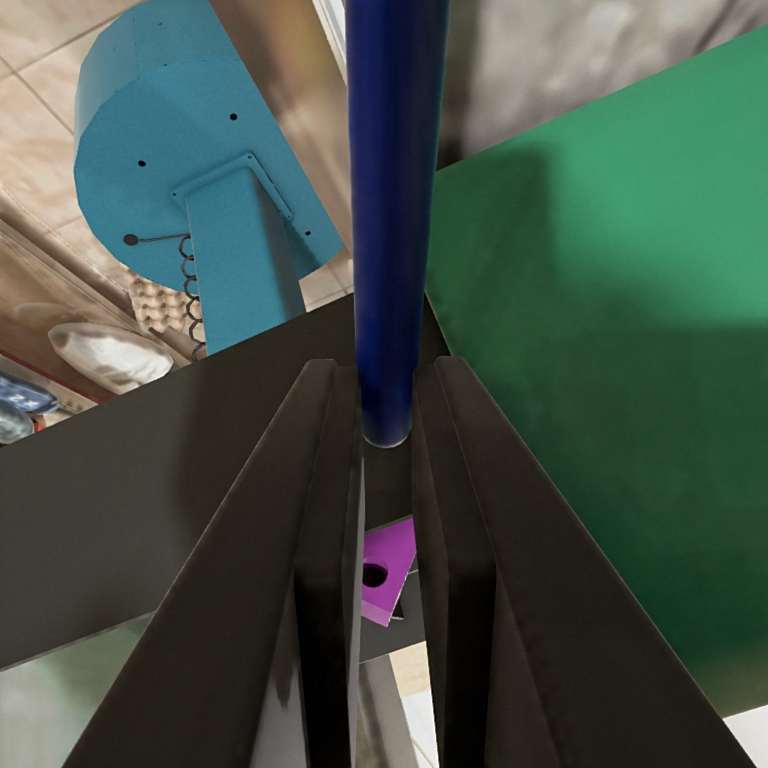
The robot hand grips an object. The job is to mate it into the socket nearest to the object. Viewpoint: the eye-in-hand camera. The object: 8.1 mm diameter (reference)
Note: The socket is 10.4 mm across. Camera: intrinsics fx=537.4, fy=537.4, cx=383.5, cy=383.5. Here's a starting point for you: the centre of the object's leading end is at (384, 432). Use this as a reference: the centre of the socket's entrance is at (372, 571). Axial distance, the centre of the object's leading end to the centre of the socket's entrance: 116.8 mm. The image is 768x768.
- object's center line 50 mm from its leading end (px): (395, 83)
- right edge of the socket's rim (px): (388, 571)
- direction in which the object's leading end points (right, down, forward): [-0.02, 0.66, 0.75]
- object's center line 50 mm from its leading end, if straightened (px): (411, 137)
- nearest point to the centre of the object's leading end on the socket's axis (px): (388, 408)
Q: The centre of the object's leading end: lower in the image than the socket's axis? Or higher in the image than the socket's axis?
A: lower
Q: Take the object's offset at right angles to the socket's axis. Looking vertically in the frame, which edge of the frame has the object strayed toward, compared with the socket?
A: The bottom edge
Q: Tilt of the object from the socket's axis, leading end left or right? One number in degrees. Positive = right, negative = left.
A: 1
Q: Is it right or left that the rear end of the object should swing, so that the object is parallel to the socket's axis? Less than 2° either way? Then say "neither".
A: neither
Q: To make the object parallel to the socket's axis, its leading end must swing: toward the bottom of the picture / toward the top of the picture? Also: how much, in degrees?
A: up, 10°
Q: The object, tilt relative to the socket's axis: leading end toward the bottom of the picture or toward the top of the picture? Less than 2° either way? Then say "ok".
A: down
